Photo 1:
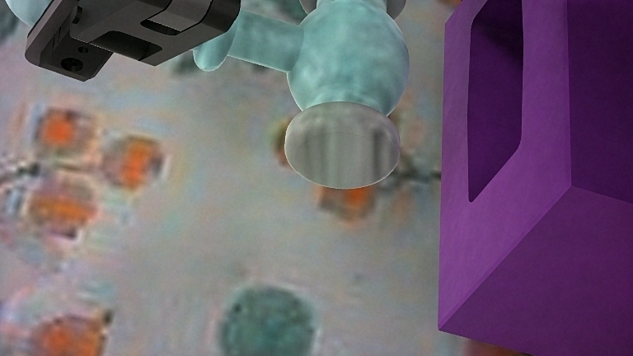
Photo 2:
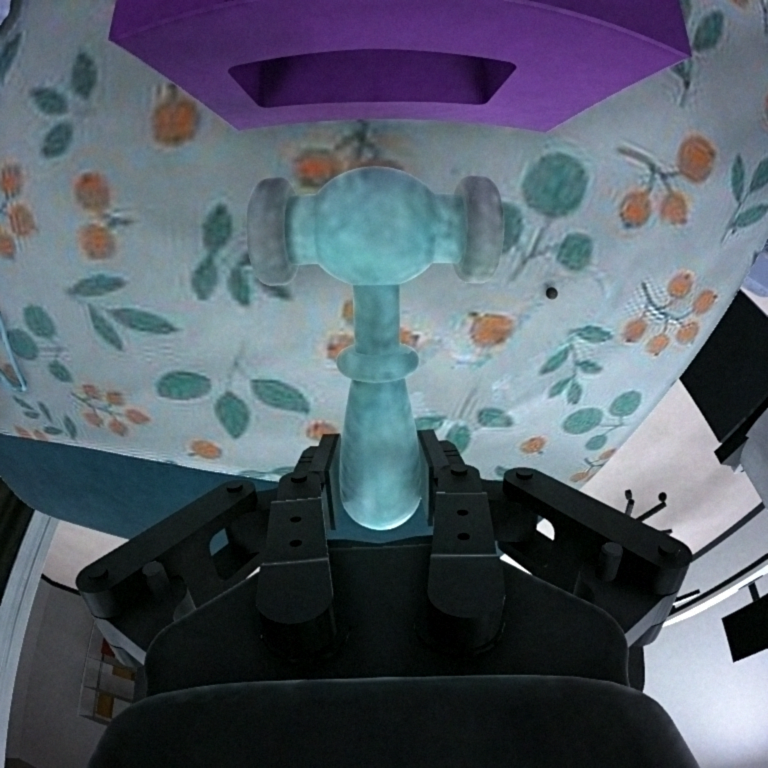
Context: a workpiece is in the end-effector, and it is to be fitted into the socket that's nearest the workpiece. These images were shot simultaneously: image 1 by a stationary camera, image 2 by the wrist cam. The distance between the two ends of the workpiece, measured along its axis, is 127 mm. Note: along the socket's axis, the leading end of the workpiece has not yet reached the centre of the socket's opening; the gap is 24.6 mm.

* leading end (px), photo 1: (403, 82)
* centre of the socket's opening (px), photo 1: (494, 80)
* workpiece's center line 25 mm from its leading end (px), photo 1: (328, 60)
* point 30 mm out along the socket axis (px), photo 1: (405, 52)
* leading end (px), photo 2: (374, 167)
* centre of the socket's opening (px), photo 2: (372, 79)
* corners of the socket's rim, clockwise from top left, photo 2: (221, 65), (522, 61), (483, 107), (262, 110)
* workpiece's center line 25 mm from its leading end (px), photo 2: (375, 247)
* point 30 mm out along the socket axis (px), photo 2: (373, 177)
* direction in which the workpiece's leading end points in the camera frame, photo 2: [-0.01, -0.94, -0.34]
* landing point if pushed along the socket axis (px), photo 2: (373, 95)
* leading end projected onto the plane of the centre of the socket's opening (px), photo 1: (476, 104)
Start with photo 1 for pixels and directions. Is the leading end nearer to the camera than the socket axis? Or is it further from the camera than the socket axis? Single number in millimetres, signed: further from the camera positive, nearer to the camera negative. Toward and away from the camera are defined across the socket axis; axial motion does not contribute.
10
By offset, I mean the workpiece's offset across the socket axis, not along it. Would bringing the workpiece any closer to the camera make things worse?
No
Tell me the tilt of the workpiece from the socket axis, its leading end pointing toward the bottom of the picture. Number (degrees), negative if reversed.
0
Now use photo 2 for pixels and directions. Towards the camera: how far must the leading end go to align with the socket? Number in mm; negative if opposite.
13
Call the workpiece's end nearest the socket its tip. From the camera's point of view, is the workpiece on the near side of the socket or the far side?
The far side.
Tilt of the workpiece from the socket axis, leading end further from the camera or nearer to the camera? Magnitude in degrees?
0°
